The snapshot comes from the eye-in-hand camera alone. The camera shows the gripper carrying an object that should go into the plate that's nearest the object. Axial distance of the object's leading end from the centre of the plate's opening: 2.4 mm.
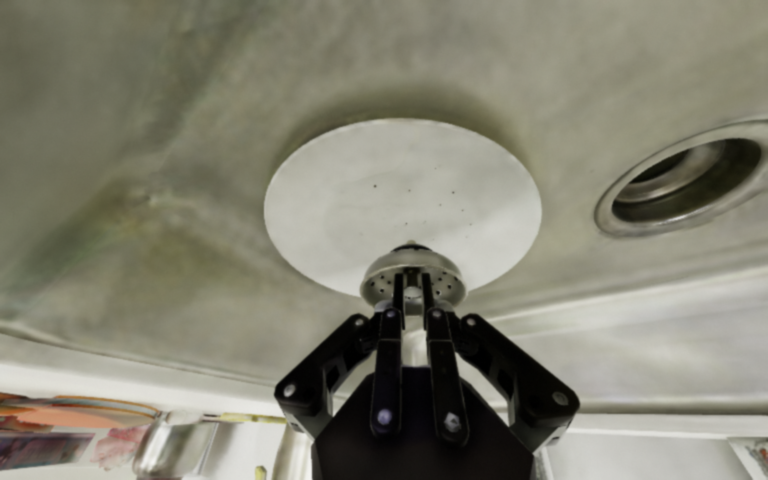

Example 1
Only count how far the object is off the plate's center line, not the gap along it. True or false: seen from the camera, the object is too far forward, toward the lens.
True

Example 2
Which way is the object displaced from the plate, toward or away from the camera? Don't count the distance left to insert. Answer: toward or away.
toward
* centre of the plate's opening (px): (401, 246)
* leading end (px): (411, 241)
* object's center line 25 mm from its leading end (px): (411, 265)
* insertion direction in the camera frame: [0.06, -0.78, 0.62]
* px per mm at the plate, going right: 1.1
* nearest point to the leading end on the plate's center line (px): (401, 248)
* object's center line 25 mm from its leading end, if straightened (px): (411, 265)
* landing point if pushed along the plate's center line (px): (411, 239)
